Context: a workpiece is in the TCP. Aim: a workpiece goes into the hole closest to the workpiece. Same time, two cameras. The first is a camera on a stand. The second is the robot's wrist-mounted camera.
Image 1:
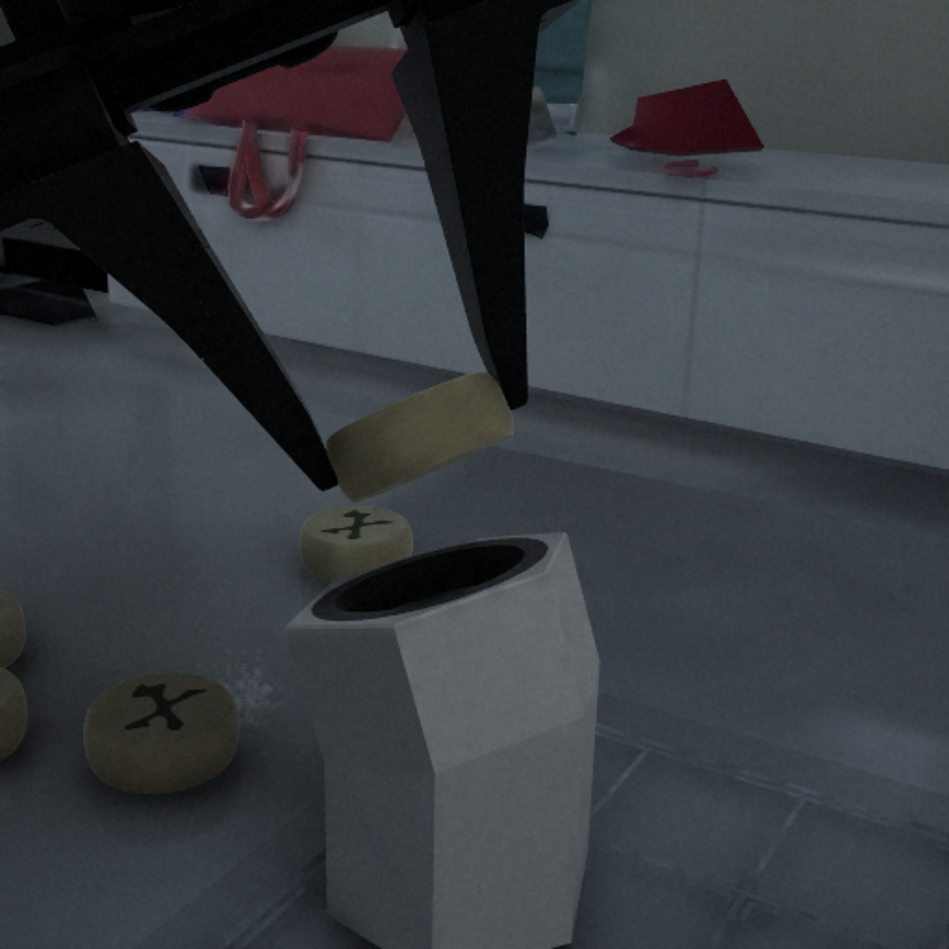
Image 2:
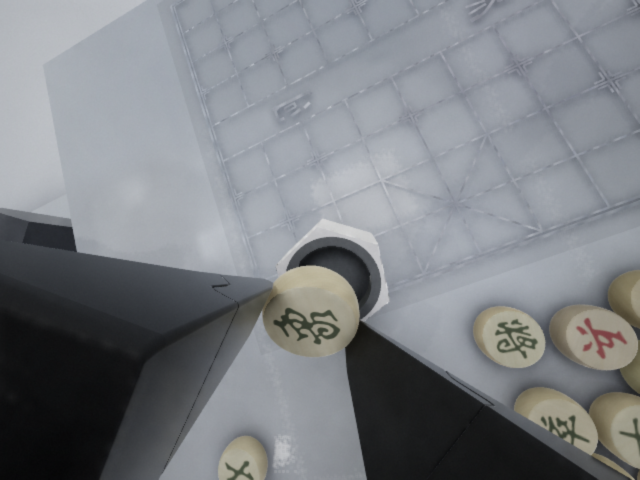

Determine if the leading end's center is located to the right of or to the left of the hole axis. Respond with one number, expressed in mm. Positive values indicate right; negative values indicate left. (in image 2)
-6.8
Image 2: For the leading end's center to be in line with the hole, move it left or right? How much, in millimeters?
Right, 6.8 mm
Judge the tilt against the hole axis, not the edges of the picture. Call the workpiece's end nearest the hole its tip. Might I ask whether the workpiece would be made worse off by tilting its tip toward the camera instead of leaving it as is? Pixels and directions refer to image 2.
Yes
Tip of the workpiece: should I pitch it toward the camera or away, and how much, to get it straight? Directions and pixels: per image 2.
Away, 12.1°
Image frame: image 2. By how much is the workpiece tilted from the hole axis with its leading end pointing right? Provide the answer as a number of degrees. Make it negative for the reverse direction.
-4.3
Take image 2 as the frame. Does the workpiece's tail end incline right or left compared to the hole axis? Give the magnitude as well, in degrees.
Right, 4.3 deg
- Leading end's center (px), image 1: [433, 469]
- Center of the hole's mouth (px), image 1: [429, 577]
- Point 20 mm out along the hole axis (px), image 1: [402, 478]
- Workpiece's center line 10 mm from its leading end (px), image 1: [413, 421]
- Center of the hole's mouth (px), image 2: [332, 283]
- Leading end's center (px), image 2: [312, 300]
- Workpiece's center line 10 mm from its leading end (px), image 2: [310, 318]
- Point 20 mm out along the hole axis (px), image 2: [329, 303]
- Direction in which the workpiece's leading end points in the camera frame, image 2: [0.07, -0.42, 0.90]
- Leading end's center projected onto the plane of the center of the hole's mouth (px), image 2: [318, 282]
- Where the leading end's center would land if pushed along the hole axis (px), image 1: [459, 565]
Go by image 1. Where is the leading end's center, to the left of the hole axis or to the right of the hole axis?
Right
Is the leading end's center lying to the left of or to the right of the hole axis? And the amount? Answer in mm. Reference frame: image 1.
Right, 6.2 mm
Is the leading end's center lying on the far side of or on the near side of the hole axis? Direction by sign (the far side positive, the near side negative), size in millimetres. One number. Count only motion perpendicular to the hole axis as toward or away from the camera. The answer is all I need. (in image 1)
2.8
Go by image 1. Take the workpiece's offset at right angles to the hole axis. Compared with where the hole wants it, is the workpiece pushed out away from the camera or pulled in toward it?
Pushed out
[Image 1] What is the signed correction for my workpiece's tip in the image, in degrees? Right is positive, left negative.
-8.0°
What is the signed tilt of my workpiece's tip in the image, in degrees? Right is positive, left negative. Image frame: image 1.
8.0°
